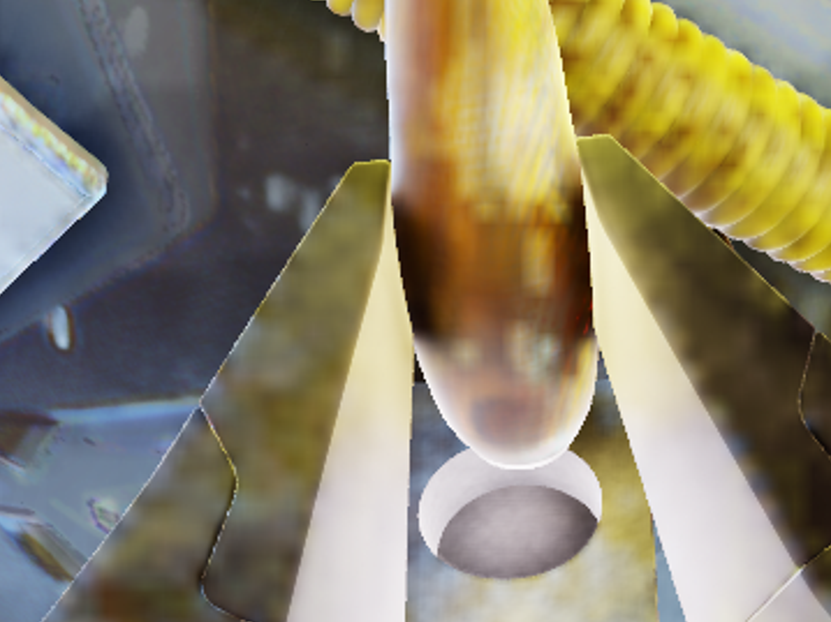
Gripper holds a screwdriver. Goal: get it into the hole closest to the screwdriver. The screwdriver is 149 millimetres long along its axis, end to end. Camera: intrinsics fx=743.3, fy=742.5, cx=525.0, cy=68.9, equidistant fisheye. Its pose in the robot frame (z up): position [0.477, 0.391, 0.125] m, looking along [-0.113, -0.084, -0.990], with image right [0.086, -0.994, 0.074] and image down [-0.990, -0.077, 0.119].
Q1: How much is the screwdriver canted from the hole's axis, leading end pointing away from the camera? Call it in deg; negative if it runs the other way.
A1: -4.9
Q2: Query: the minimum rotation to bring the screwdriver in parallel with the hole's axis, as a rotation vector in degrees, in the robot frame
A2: [1, -5, 0]
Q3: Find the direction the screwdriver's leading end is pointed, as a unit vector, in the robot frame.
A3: [-0.95, -0.21, -0.25]
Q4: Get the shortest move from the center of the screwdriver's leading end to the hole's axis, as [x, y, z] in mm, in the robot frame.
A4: [-3.6, 2.6, 8.3]
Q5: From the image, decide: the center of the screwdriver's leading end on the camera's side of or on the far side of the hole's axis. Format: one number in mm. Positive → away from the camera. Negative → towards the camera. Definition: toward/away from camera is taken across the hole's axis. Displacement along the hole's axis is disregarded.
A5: 8.6
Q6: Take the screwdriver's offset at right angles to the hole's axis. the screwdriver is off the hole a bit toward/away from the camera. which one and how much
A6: away, 8.6 mm
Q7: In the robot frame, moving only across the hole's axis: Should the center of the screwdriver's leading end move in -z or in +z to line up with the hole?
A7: +z
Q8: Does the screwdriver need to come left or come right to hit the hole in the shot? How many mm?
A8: Left, 3.8 mm
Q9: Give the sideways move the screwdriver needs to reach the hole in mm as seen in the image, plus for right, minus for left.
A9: -3.8 mm
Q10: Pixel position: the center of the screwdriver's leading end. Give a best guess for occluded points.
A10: [526, 439]
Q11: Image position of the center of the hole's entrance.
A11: [509, 505]
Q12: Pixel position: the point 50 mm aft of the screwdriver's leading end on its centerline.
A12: [470, 88]
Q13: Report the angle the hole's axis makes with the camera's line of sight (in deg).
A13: 30.4 degrees
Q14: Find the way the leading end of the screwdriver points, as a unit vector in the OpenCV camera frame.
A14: [0.11, 0.92, 0.37]
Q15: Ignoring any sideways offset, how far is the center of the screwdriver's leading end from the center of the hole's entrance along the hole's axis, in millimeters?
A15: 1.8 mm
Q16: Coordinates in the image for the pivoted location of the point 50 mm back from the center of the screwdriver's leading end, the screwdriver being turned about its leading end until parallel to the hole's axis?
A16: [472, 109]
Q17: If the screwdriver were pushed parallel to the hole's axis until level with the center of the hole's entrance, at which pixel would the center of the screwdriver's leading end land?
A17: [527, 446]
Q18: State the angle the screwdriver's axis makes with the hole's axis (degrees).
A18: 4.9 degrees
